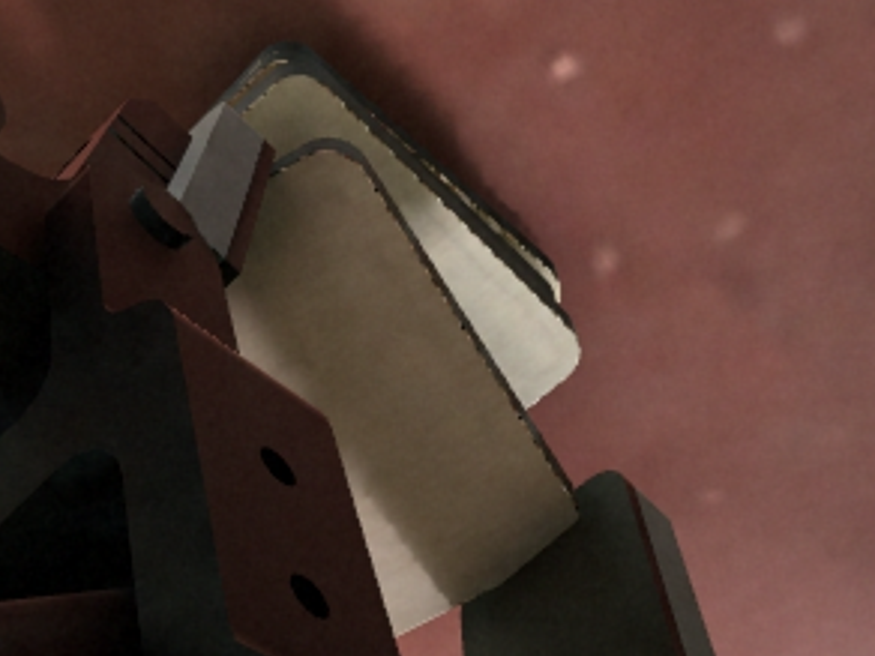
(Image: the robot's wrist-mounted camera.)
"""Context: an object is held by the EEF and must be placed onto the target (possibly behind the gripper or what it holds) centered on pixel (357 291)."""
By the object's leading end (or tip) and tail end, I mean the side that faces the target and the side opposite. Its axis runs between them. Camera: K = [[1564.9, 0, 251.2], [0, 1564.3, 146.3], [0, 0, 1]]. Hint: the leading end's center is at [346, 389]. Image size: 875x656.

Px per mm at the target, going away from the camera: 8.1
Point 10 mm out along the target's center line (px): [354, 329]
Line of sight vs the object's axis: 25°
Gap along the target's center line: 22.3 mm
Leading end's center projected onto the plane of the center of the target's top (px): [352, 298]
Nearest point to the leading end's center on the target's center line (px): [351, 382]

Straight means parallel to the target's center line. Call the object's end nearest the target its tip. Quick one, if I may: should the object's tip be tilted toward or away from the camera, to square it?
Toward

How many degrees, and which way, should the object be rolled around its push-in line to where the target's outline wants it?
13° counterclockwise.

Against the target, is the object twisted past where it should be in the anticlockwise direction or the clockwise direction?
clockwise

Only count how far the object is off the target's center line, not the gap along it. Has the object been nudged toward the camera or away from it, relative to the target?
Away from it

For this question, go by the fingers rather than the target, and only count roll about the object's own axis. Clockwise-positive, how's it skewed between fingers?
+14°

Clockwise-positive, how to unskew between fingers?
-14°
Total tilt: 3°
